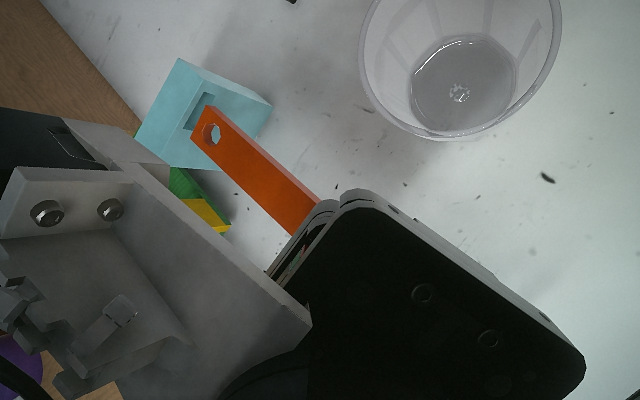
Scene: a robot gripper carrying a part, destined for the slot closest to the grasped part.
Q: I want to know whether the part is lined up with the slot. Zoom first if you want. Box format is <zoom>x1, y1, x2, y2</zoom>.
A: <zoom>150, 60, 330, 240</zoom>
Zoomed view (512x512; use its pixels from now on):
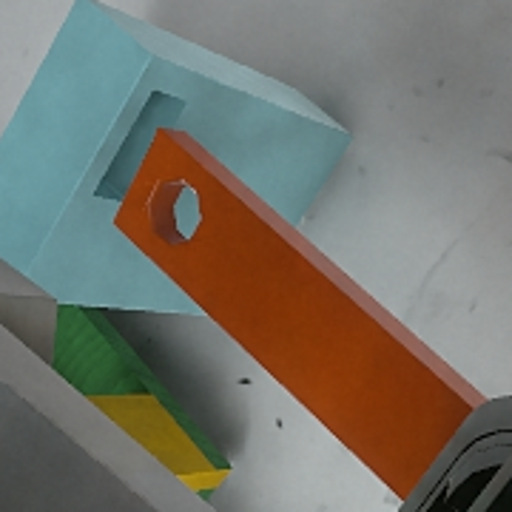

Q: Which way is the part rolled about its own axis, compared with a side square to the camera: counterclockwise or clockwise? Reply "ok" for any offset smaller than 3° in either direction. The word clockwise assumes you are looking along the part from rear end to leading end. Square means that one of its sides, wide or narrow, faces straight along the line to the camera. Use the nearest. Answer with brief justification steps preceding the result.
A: Across its leading end, its midline runs from (125, 223) to (172, 128)
Square to the camera, that would run from (108, 218) to (187, 136)
So it's rolled about 26° counterclockwise
So: Counterclockwise

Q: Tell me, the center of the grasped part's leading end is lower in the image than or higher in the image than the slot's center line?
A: Lower

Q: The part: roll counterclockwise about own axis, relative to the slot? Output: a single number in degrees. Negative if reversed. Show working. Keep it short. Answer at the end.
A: Across its leading end, its midline runs from (125, 223) to (172, 128)
Matched to the slot, that would run from (120, 223) to (176, 129)
So it's rolled about 6° counterclockwise
So: +6

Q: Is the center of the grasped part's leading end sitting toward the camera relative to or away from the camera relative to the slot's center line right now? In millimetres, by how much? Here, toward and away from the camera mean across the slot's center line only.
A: 5.5 mm toward

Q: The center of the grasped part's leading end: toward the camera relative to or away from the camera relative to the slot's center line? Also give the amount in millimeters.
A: 5.5 mm toward

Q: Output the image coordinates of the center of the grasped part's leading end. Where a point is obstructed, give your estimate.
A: (148, 177)

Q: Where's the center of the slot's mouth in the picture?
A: (140, 148)

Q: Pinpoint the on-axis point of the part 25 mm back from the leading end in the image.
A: (223, 246)

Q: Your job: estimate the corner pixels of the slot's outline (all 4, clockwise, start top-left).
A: (153, 89), (187, 101), (127, 203), (91, 195)

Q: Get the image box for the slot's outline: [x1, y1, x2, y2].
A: [91, 89, 187, 203]

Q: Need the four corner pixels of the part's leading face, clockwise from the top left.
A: (158, 126), (185, 130), (139, 224), (111, 223)

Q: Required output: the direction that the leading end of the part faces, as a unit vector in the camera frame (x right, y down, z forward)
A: [-0.71, -0.63, 0.30]

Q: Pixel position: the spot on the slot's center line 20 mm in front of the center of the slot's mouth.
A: (198, 200)

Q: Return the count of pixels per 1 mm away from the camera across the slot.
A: 3.0

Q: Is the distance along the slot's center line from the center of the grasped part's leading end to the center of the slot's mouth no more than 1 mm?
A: No

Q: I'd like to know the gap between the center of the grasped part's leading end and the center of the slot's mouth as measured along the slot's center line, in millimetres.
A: 10.8

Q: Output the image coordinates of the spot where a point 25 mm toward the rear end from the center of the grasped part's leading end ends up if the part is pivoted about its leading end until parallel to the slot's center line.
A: (224, 246)

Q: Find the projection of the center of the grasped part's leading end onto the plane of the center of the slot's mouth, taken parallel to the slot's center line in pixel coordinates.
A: (116, 148)

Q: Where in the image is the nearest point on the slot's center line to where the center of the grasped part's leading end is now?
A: (171, 176)

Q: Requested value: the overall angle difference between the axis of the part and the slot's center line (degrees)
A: 1
